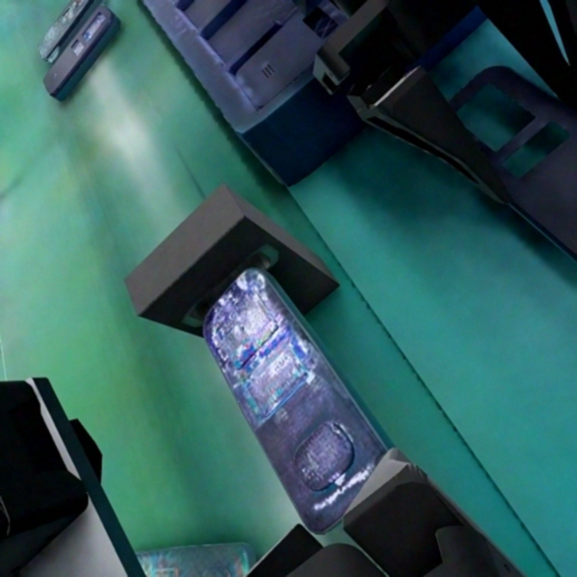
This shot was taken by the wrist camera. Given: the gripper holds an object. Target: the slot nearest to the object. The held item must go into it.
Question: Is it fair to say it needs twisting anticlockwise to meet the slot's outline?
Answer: No
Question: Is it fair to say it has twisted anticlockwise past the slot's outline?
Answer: Yes
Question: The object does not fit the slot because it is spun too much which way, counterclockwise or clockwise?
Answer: counterclockwise
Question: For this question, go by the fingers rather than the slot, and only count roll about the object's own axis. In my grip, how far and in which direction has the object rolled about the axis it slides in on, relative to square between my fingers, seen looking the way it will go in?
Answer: 6° counterclockwise
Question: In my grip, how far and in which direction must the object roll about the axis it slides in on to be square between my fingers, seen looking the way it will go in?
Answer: 6° clockwise
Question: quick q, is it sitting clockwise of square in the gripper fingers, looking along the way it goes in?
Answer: no
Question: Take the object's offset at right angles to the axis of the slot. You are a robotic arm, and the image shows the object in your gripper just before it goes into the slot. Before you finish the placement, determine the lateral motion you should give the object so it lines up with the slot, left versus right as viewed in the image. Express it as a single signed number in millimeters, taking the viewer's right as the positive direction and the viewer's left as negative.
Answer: +2 mm
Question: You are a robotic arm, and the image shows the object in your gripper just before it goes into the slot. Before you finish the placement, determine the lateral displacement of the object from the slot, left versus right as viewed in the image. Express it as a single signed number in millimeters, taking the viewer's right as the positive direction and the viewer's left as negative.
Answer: -2 mm
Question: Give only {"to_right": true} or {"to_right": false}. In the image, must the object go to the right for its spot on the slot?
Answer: {"to_right": true}
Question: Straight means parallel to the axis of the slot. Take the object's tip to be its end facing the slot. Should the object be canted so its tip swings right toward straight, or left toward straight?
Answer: Right
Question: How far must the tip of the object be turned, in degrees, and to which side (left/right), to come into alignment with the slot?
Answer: 3 degrees, right
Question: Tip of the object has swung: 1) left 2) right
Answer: 1
